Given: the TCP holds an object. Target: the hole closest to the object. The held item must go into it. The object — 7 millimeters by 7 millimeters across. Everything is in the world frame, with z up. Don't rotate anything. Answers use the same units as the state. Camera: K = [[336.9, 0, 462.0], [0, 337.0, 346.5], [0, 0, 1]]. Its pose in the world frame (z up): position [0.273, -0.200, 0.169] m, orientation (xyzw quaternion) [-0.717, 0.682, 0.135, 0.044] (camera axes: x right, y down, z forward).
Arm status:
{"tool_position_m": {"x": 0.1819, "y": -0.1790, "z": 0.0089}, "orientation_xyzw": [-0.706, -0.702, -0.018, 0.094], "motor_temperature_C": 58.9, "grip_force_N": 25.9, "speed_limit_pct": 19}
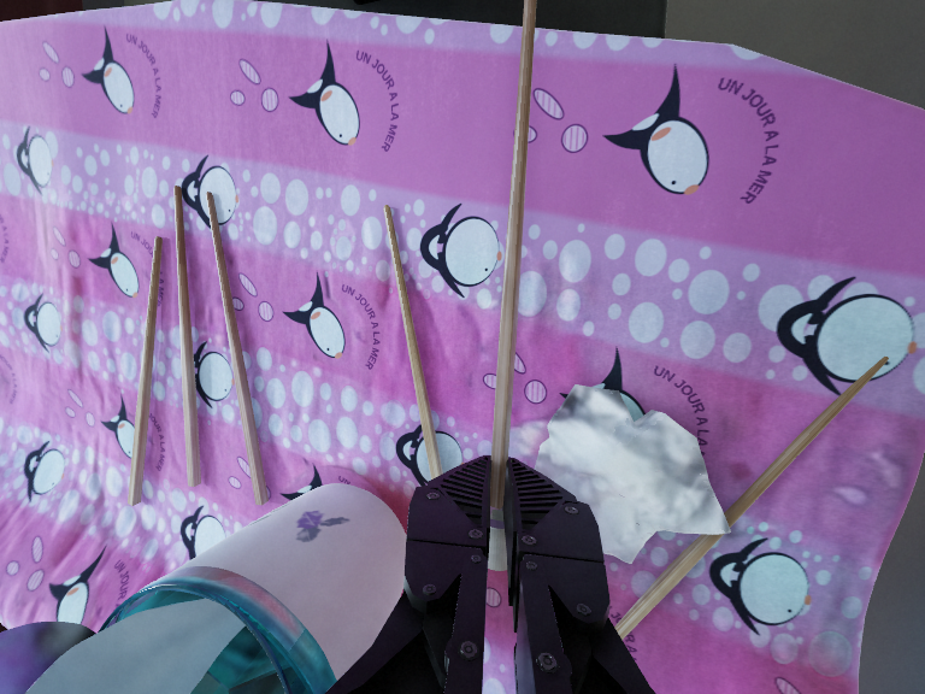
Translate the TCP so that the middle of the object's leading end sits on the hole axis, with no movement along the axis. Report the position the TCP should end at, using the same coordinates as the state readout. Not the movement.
{"x": 0.1819, "y": -0.1807, "z": 0.0104}

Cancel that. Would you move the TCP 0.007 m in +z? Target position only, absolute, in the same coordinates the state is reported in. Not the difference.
{"x": 0.1819, "y": -0.1790, "z": 0.0159}

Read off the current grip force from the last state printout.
25.9 N
